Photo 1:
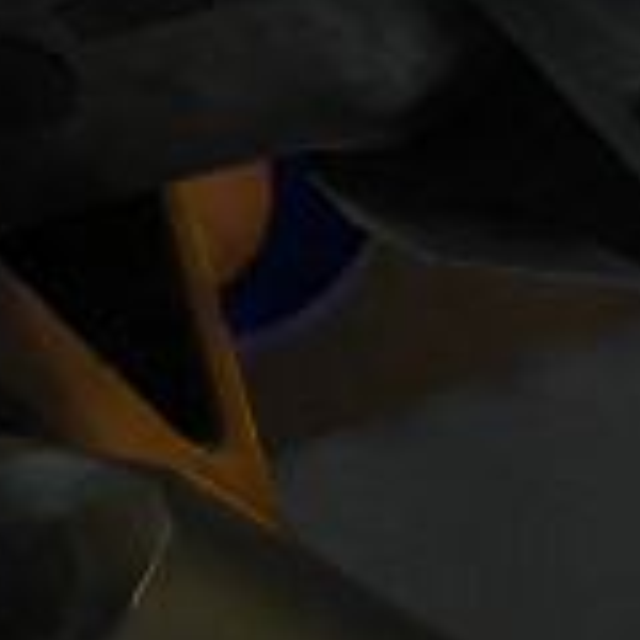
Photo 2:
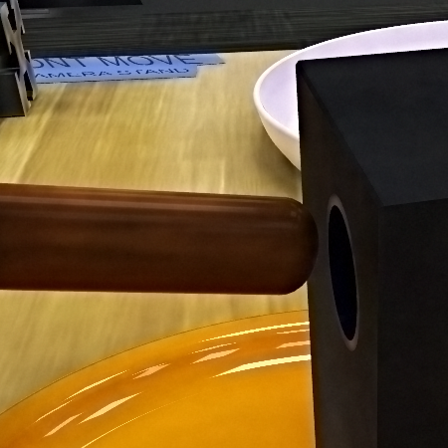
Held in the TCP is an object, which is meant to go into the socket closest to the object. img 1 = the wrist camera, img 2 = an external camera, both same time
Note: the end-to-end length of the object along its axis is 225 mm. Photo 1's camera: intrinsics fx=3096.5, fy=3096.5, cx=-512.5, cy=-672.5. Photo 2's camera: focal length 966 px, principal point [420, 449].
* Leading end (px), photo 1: [230, 233]
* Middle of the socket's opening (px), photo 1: [280, 208]
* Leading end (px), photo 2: [318, 247]
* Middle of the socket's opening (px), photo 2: [342, 274]
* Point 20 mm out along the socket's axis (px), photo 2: [198, 295]
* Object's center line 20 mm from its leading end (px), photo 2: [166, 241]
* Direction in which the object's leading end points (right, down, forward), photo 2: [0.95, -0.02, 0.32]
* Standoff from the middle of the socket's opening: 3.4 mm
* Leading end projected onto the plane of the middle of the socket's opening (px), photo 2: [342, 244]
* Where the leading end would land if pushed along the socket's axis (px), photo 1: [266, 273]
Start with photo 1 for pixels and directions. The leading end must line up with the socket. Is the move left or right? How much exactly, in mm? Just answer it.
Right, 3.2 mm
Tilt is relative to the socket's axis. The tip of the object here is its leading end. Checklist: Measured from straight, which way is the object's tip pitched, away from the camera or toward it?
The tip is pitched 10° away from the camera.
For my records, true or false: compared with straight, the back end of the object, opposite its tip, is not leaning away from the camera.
True
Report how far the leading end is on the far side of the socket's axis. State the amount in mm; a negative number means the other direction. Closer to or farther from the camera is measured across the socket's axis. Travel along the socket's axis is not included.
-4.0
